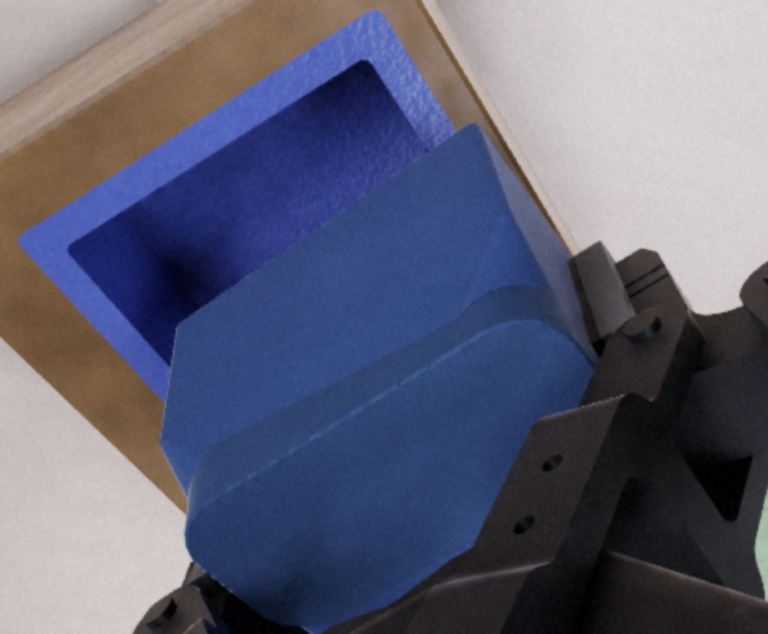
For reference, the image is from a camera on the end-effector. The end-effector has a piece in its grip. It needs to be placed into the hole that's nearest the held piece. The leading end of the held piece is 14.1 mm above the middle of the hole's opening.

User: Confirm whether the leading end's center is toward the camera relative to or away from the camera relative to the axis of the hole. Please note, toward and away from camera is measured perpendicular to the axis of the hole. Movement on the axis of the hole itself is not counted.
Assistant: Away
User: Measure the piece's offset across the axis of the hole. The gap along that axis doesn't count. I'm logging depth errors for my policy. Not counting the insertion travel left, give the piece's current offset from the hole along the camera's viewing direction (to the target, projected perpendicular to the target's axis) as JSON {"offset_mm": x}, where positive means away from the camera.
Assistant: {"offset_mm": 6.3}
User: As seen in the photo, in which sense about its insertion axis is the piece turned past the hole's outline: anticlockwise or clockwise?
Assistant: anticlockwise
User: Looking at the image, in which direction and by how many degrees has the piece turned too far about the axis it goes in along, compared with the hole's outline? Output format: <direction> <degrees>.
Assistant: counterclockwise 4
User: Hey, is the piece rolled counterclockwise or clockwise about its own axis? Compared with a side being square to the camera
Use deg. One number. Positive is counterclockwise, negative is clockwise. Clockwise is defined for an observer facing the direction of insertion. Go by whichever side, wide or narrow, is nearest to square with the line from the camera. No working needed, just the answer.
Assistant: 26
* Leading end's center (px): [424, 352]
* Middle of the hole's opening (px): [315, 294]
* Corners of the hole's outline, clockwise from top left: [53, 248], [368, 56], [548, 334], [274, 483]
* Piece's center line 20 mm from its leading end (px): [436, 421]
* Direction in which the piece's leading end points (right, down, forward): [-0.14, -0.55, 0.82]
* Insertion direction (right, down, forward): [-0.14, -0.53, 0.83]
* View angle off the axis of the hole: 31°
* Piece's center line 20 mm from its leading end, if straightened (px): [436, 419]
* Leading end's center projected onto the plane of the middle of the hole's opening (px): [416, 311]
